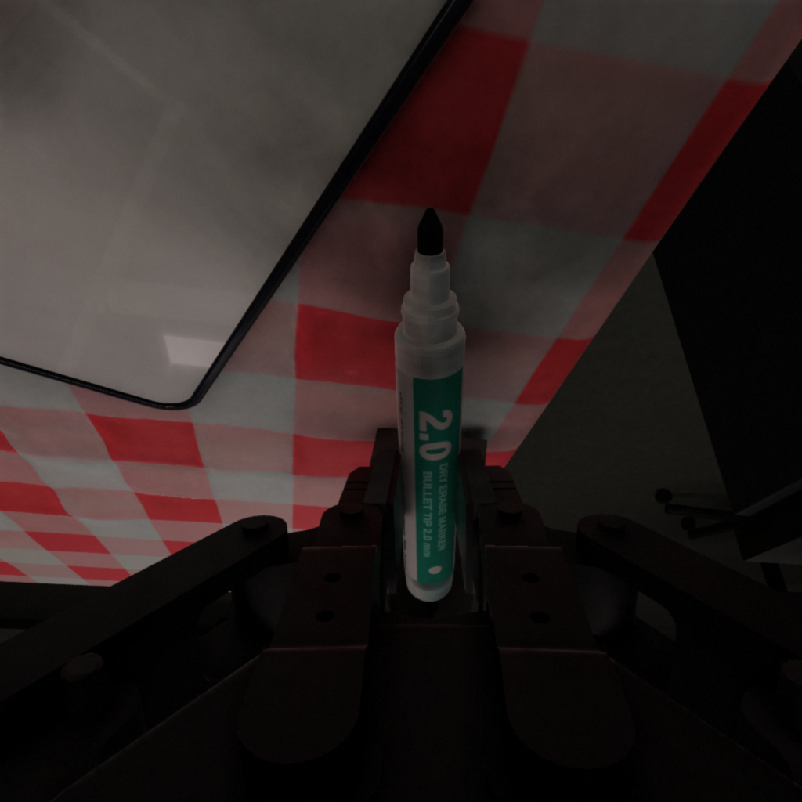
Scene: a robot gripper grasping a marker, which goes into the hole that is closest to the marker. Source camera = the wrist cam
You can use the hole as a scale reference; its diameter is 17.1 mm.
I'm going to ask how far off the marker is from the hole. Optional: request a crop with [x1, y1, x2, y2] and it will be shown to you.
[330, 450, 570, 690]
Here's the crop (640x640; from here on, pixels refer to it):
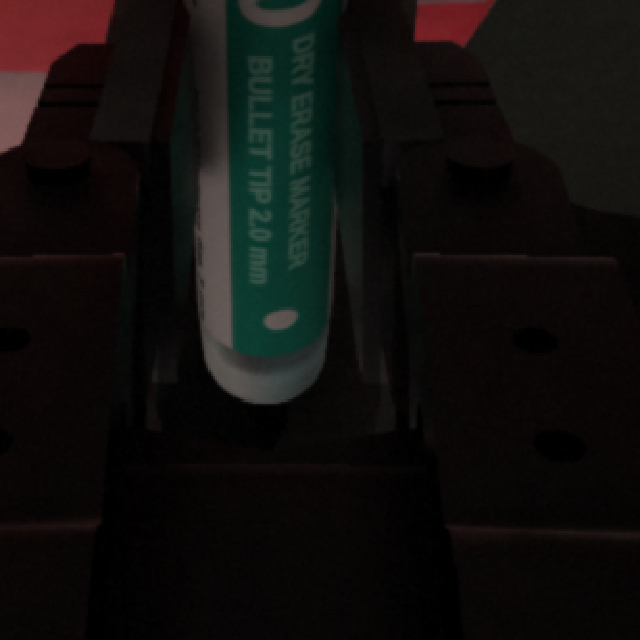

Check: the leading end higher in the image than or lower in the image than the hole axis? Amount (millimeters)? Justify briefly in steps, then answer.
Leading end at (264, 354), hole at (223, 400)
Gap along the axis ≈ 6.9 mm
Pushed straight in, it lands at (264, 367)
Its miss has a component of 32.9 px up in the image
Scale that way ≈ 7.97 px/mm
Offset = 32.9 / 7.97 = 4.1 mm
Answer: Higher, 4.1 mm

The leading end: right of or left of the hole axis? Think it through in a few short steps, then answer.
Leading end at (264, 354), hole at (223, 400)
Gap along the axis ≈ 6.9 mm
Pushed straight in, it lands at (264, 367)
Its miss has a component of 41.7 px right
Scale that way ≈ 7.7 px/mm
Offset = 41.7 / 7.7 = 5.4 mm
Answer: Right

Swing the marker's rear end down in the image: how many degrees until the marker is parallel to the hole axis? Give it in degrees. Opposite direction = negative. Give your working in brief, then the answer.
Leading end at (264, 354)
50 mm back along its center line: (265, 80)
If it were straight, that would be at (268, 226)
The difference has a component of 156.1 px up in the image
At about 9.35 px/mm, that's 156.1 / 9.35 = 16.7 mm
Its rear end leans asin(16.7 / 50) = 20° that way, so its leading end points down in the image
Answer: 20

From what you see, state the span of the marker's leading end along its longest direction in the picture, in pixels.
121 px

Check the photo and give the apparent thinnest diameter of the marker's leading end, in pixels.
106 px

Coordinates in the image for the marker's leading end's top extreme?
(262, 302)

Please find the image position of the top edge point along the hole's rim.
(222, 333)

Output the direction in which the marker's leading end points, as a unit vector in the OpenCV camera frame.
[0.03, 0.78, 0.63]
